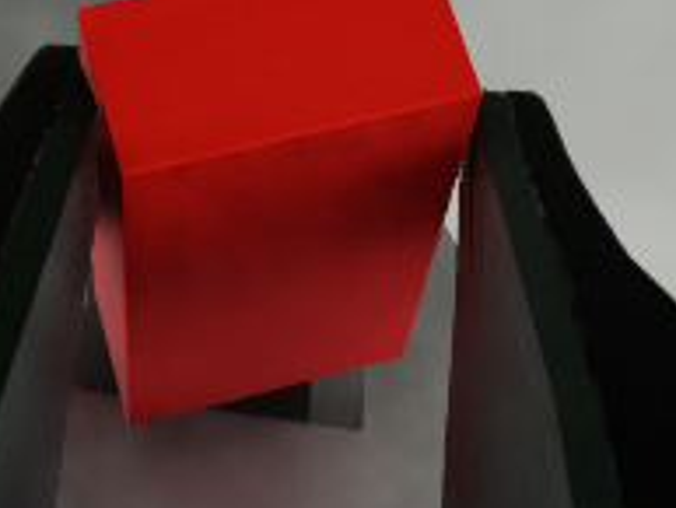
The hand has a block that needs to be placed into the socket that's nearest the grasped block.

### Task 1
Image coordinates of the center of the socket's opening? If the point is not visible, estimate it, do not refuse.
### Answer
x=228, y=333
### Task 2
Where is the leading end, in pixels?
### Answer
x=249, y=323
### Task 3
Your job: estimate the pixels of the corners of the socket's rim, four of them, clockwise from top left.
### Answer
x=92, y=235, x=366, y=281, x=363, y=431, x=77, y=390
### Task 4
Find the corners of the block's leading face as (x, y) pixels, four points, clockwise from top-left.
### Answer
x=93, y=289, x=362, y=224, x=405, y=357, x=128, y=429
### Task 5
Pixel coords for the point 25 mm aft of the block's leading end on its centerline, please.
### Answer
x=262, y=206
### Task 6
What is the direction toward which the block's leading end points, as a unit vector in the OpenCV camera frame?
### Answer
[-0.09, 0.50, 0.86]
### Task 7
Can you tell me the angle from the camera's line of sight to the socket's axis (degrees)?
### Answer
26
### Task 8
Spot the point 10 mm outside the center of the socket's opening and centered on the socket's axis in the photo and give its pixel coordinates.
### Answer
x=262, y=293
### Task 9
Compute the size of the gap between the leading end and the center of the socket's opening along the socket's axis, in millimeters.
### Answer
4.5
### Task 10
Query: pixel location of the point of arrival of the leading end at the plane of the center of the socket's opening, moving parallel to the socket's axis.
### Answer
x=234, y=341
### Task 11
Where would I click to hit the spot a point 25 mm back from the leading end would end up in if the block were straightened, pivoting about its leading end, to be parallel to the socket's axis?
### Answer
x=346, y=212
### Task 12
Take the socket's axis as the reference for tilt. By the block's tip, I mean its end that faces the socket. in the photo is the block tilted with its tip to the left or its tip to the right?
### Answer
right
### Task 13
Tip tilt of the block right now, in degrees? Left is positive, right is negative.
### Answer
-15°
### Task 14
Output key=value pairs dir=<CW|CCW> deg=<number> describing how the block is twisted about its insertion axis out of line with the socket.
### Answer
dir=CCW deg=18
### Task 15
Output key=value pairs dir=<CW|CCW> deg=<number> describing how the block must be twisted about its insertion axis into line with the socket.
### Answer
dir=CW deg=18
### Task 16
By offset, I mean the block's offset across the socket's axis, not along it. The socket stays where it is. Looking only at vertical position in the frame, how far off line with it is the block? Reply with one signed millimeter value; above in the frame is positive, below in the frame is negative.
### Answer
-0.6 mm
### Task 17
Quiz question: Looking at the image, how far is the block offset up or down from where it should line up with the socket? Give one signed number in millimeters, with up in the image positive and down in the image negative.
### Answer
-0.6 mm
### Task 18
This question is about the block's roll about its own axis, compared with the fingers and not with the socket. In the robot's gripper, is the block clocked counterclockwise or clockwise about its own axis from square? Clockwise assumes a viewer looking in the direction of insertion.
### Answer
Counterclockwise
